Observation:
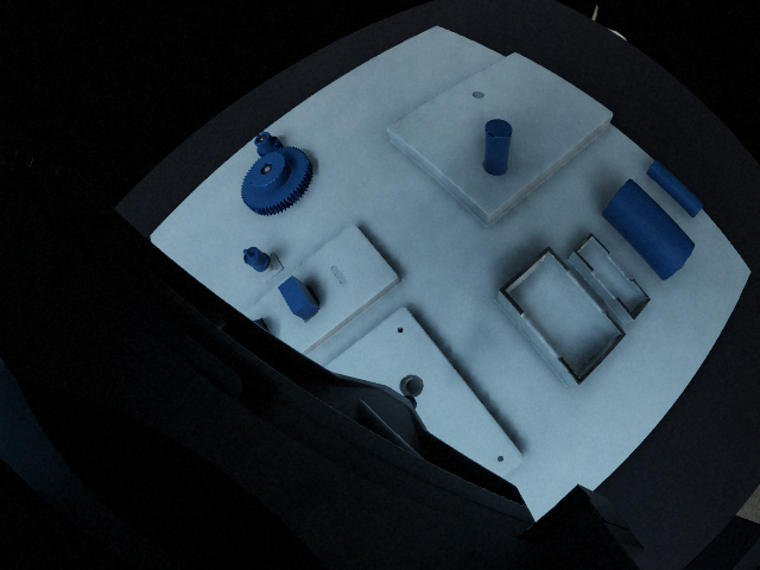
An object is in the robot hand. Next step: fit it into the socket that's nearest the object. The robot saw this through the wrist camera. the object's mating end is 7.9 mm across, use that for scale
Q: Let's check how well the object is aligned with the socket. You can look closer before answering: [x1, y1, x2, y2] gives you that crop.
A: [360, 340, 480, 460]
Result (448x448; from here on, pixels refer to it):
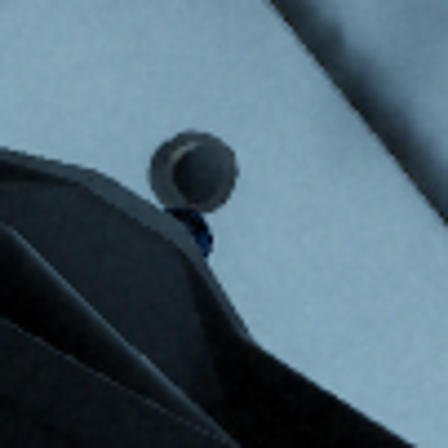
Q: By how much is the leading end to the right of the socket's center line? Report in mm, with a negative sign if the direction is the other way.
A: 3.5
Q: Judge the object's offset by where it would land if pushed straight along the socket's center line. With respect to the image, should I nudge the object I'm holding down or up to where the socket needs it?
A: up
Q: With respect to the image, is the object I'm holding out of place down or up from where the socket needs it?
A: down
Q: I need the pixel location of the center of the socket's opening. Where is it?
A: (192, 174)
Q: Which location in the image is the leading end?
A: (181, 240)
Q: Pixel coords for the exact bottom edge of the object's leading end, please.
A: (182, 274)
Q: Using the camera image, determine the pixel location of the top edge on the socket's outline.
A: (192, 143)
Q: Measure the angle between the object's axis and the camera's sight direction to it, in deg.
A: 25
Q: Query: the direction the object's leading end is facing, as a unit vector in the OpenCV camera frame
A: [0.48, 0.24, 0.84]
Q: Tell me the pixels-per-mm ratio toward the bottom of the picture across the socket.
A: 6.8
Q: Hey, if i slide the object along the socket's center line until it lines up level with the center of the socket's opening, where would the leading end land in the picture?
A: (218, 230)
